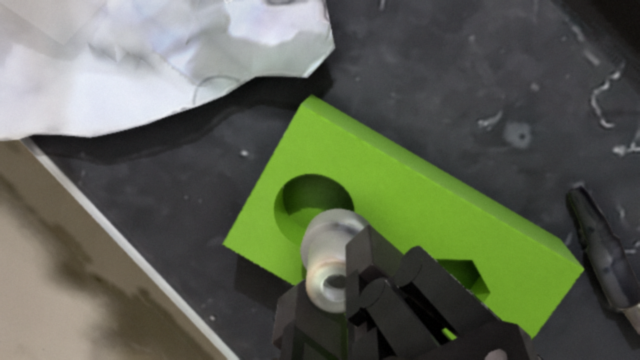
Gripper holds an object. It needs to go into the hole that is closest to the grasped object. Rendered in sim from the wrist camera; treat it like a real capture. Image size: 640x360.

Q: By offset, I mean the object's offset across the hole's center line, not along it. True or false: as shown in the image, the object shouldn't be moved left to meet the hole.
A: False
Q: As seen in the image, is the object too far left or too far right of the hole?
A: Too far right
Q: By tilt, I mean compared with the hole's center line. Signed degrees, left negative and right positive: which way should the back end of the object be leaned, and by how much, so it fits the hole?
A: +2.0°
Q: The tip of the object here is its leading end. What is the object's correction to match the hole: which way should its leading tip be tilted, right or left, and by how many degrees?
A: Left, 2.0 degrees
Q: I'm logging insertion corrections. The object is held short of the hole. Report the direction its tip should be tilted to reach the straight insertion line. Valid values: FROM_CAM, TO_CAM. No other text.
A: FROM_CAM
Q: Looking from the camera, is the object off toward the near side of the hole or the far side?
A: Far side
